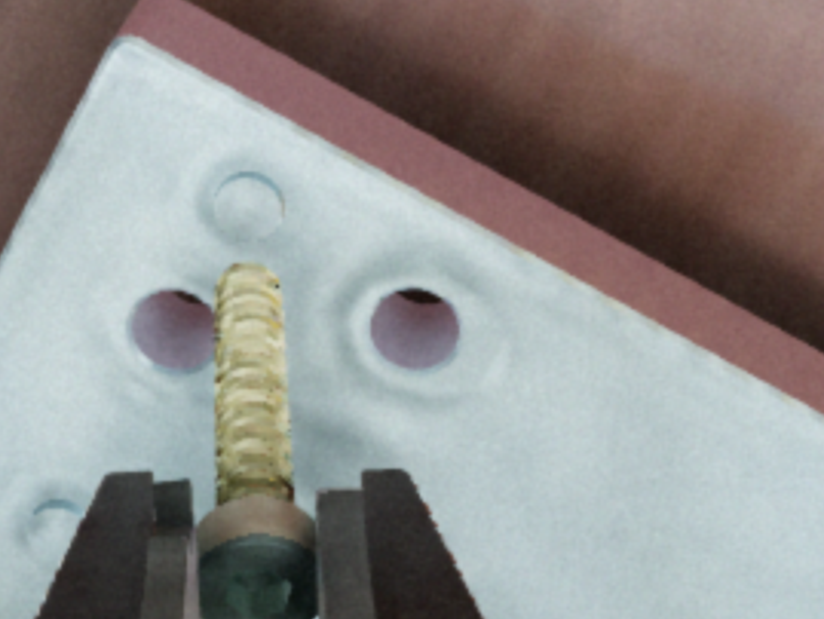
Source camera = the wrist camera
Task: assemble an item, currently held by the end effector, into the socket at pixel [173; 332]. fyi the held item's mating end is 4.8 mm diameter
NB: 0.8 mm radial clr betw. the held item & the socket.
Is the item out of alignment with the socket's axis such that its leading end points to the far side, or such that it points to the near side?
near side

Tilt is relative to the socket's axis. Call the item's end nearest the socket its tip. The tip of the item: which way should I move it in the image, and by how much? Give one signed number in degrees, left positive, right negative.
-11°

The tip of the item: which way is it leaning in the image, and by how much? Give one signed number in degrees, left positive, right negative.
11°

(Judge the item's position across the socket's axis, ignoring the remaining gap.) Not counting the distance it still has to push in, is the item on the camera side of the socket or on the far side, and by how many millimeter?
On the camera side, 8 mm.

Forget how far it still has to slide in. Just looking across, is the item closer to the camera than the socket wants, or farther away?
closer

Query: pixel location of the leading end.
(248,282)

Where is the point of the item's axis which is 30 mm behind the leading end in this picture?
(257,547)

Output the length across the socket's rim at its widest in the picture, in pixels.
88 px

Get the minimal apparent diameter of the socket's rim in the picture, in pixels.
78 px

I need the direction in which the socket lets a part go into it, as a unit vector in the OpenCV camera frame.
[0.15, -0.43, 0.89]

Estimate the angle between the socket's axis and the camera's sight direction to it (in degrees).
27°

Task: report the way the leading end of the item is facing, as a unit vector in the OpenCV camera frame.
[-0.01, -0.55, 0.84]

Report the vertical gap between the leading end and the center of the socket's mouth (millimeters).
4 mm

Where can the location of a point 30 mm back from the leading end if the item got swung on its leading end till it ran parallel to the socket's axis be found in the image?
(174,488)

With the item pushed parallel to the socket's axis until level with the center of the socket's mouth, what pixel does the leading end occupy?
(255,262)
